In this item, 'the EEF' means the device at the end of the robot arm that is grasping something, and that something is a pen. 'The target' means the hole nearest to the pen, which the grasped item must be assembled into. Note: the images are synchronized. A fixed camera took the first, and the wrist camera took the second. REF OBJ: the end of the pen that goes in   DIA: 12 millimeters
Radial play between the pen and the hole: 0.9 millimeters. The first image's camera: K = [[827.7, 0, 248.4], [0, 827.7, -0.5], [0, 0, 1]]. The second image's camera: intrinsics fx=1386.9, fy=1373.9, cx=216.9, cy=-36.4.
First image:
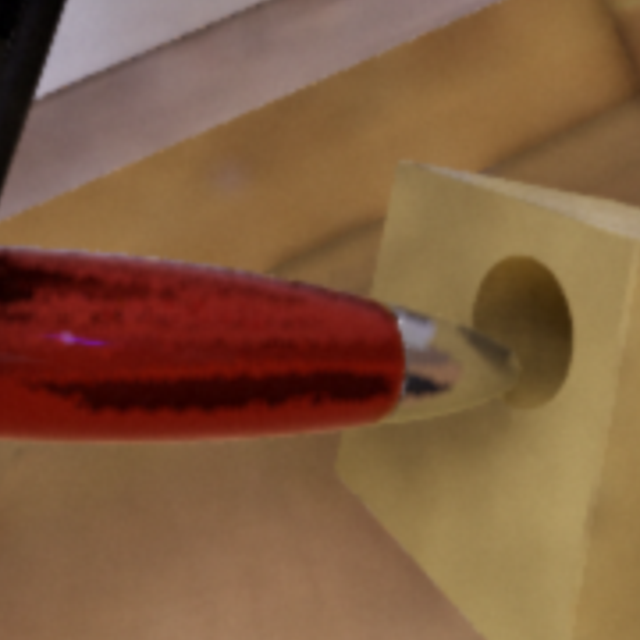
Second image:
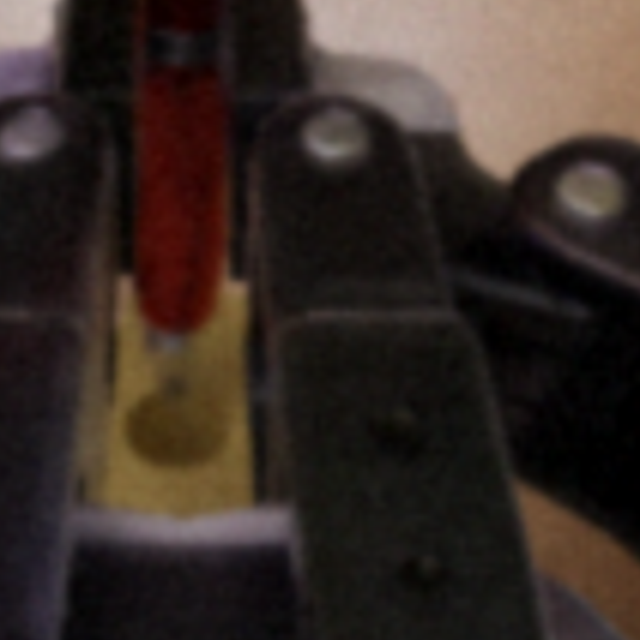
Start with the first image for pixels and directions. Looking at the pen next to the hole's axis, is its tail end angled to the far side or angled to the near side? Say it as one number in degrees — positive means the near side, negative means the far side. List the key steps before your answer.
If it were straight, the pen would be seen about 48° from end-on
It's seen about 48° from end-on
Its tail end leans 48 - 48 = 0°
So: 0
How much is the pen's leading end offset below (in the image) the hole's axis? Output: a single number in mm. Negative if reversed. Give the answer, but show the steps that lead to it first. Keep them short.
Leading end at x=507, y=367, hole at x=518, y=330
Gap along the axis ≈ 1.2 mm
Pushed straight in, it lands at x=517, y=368
Its miss has a component of 38.4 px toward the bottom of the picture
Scale that way ≈ 11.45 px/mm
Offset = 38.4 / 11.45 = 3.4 mm
So: 3.4
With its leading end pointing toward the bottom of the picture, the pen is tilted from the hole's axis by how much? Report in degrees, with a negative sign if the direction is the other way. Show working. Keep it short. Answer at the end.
Leading end at x=507, y=367
30 mm back along its center line: x=214, y=351
If it were straight, that would be at x=213, y=341
The difference has a component of 9.2 px toward the bottom of the picture
At about 13.64 px/mm, that's 9.2 / 13.64 = 0.7 mm
Its tail end leans asin(0.7 / 30) = 1° that way, so its leading end points toward the top of the picture
So: -1
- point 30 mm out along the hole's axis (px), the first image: x=232, y=298
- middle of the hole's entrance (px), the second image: x=177, y=426
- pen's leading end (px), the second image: x=176, y=400
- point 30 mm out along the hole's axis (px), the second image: x=183, y=237
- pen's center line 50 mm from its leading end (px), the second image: x=180, y=61
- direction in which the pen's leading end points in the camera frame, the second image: [-0.02, 0.90, 0.43]
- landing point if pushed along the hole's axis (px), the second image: x=176, y=407
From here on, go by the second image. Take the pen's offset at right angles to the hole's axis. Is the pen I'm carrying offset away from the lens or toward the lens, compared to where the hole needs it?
It's offset away from the lens.
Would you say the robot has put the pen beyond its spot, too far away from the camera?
Yes
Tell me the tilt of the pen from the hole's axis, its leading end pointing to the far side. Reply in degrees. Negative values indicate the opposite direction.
-1
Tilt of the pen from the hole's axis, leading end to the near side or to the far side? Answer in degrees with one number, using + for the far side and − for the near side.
-1
